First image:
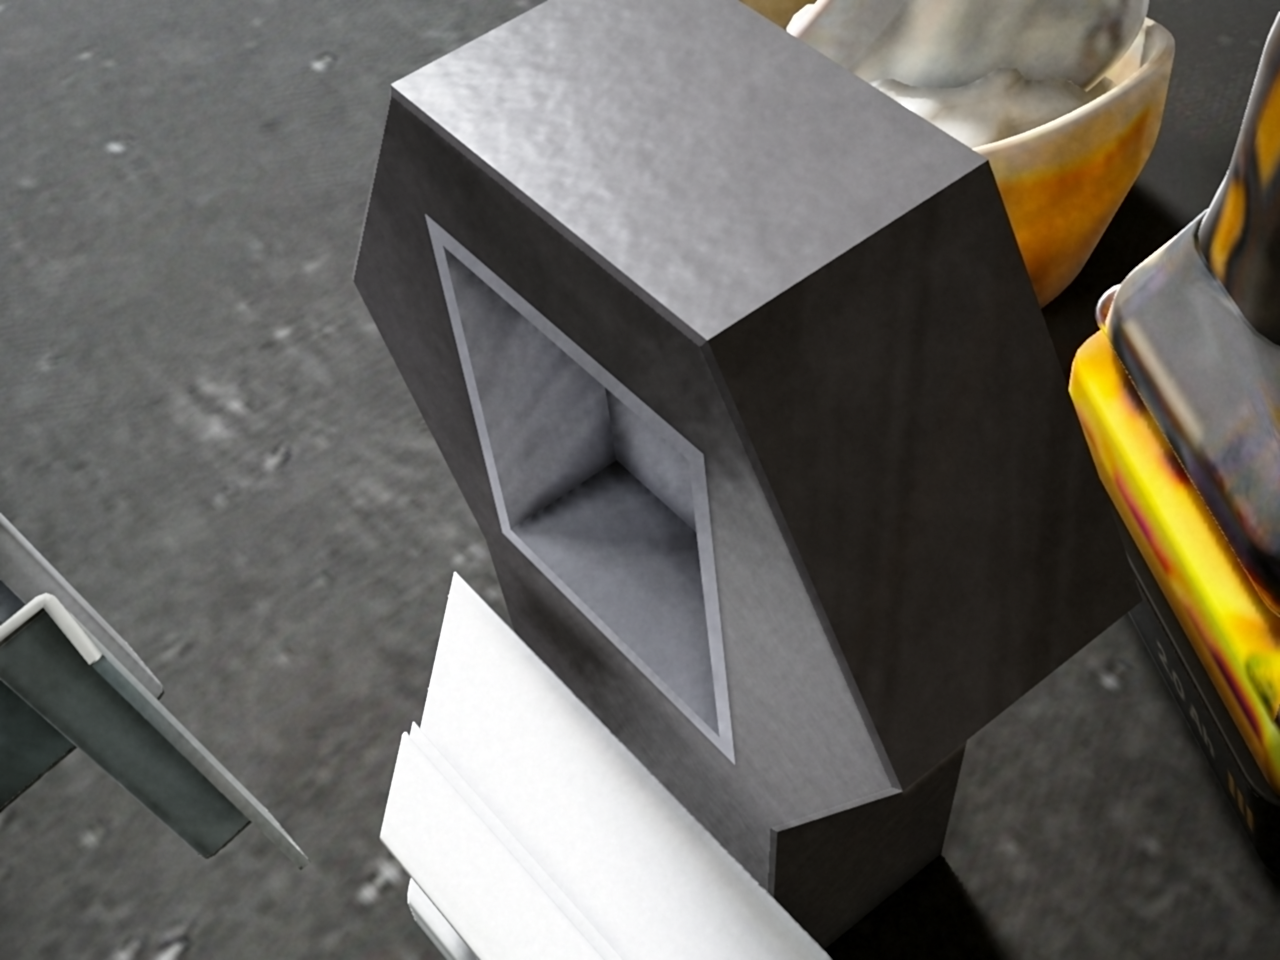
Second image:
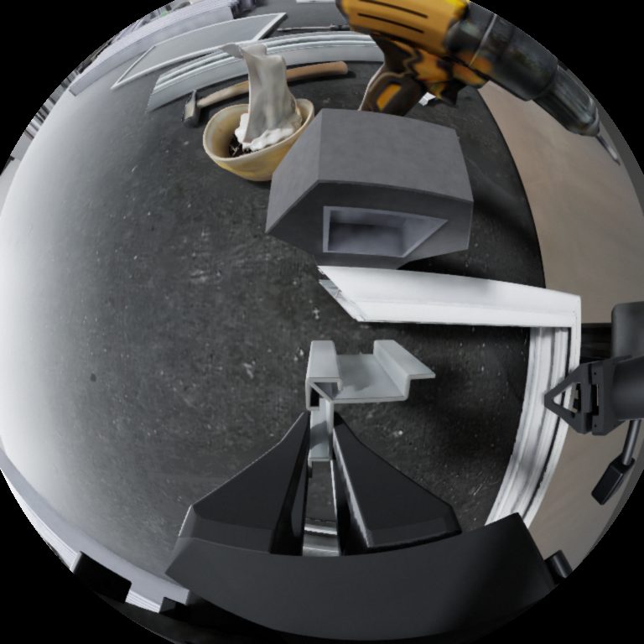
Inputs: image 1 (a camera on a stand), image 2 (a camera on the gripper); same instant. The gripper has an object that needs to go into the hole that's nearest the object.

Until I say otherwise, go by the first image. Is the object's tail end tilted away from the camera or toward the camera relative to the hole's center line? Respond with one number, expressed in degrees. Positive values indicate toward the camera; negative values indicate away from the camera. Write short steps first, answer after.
If it were straight, the object would be seen about 86° from end-on
It's seen about 92° from end-on
Its tail end leans 92 - 86 = 6° away from the camera, so its leading end points toward the camera
Final answer: -6
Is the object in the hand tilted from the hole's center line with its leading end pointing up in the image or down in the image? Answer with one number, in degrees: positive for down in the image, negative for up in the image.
-8
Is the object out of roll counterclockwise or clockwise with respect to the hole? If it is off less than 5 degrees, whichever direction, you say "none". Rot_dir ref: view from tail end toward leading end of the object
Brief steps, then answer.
Across its leading end, its midline runs from x=20, y=532 to x=218, y=770
Matched to the hole, that would run from x=22, y=533 to x=217, y=769
So it's rolled about 1° clockwise
Final answer: none
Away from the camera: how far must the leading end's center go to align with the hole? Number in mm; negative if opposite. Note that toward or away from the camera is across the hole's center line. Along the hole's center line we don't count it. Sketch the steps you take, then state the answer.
The first image: leading end at x=114, y=644, hole at x=586, y=500
The second image: leading end at x=361, y=354, hole at x=374, y=237
Let g be the gap along the axis, d the offset away from the first image's camera, and s the offset downward in the first image
s ≈ -17.3 mm
In the first image it looks 57.1 mm out along the axis: 0.95 g + 0.32 d + 0.01 s = 57.1
In the second image it looks -5.2 mm across the axis (right is positive): -0.77 d + 0.63 s = -5.2
Solving: g = 62.8 mm, d = -7.4 mm
Final answer: 7.4
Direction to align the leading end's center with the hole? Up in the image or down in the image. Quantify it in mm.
Down, 17.3 mm
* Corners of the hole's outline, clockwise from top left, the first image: x=442, y=245, x=688, y=460, x=719, y=737, x=510, y=529
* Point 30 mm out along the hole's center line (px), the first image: x=405, y=619
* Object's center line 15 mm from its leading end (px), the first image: x=13, y=728
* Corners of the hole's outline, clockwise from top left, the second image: x=330, y=210, x=439, y=221, x=401, y=255, x=327, y=250
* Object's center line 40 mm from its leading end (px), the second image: x=357, y=427
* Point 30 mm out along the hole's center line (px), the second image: x=374, y=289
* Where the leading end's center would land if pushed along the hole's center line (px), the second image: x=363, y=224
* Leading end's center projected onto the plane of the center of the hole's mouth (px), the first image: x=531, y=382
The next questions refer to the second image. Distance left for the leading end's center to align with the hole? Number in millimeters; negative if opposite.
-5.6
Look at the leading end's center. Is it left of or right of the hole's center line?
Left
